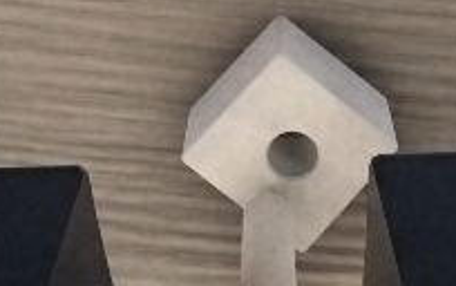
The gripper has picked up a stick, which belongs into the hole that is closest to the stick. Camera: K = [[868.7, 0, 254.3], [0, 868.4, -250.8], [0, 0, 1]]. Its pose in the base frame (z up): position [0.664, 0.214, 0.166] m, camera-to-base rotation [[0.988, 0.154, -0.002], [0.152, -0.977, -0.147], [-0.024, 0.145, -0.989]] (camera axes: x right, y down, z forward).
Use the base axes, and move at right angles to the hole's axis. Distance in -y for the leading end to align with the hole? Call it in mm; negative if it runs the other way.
-10

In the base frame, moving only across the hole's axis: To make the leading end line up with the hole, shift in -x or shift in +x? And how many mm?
+x, 3 mm

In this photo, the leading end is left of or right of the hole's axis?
left

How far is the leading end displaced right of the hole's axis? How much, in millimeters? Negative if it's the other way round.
-5

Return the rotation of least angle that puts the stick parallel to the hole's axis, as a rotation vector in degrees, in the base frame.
[3, 0, 0]

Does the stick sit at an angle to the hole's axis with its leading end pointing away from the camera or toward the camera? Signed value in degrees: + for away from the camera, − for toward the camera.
2

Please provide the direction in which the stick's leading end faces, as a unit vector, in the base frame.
[-0.01, -0.04, -1.00]

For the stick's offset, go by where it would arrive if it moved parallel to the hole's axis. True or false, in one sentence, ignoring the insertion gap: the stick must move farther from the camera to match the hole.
False, it must not move farther from the camera.
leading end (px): (267, 214)
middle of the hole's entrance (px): (292, 157)
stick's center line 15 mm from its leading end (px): (268, 271)
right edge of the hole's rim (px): (318, 157)
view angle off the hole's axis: 33°
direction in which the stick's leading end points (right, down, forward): [0.01, -0.10, 0.99]
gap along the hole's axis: 3 mm
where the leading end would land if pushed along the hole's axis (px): (268, 202)
